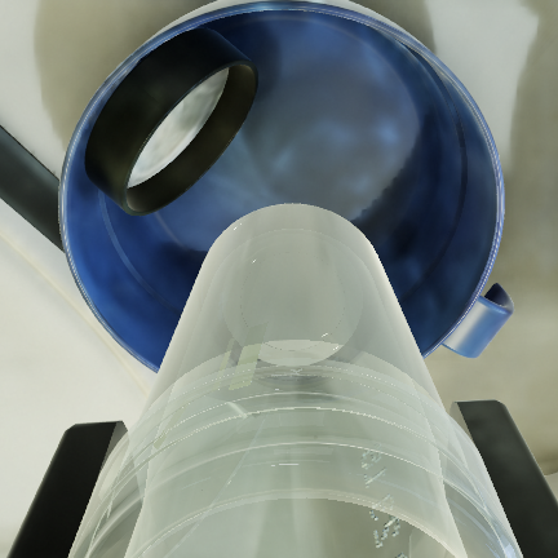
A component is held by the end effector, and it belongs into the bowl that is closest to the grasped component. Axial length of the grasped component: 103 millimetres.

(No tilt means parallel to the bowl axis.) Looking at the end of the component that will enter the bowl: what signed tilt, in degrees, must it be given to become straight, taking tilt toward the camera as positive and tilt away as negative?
12°
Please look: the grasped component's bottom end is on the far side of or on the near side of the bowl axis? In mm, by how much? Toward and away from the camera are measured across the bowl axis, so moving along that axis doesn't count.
far side, 6.8 mm
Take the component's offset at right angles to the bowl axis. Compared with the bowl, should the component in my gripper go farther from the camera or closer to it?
It should go closer to the camera.
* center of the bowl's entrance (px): (285, 236)
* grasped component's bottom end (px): (292, 293)
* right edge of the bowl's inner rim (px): (497, 230)
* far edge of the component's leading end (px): (294, 377)
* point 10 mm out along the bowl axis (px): (286, 255)
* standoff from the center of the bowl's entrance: 15.9 mm
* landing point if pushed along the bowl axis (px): (291, 260)
